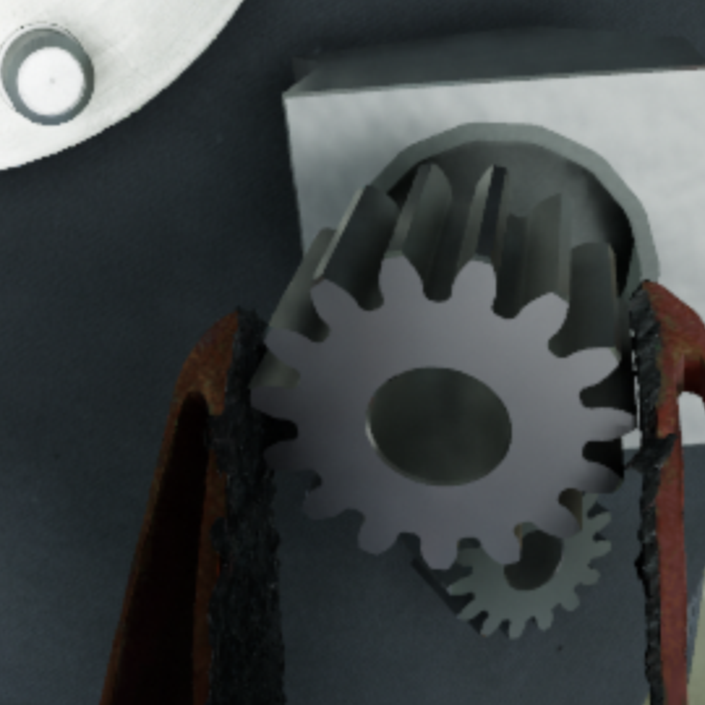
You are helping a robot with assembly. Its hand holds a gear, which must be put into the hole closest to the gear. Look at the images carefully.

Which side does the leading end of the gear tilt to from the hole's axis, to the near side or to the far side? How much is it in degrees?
7 degrees to the near side
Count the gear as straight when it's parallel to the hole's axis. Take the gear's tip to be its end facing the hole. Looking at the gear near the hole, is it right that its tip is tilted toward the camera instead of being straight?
Yes
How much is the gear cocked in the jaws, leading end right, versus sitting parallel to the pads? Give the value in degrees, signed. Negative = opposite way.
0
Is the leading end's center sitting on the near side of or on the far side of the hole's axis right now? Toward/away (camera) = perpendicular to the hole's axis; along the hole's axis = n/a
near side
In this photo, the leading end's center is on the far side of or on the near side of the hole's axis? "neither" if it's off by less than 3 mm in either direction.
near side
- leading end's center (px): (462, 315)
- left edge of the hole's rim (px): (359, 253)
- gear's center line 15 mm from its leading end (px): (448, 377)
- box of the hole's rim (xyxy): [358, 140, 640, 402]
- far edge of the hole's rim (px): (476, 402)
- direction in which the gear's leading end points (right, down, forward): [0.10, -0.36, 0.93]
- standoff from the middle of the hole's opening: 27 mm
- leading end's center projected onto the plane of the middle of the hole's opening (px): (476, 245)
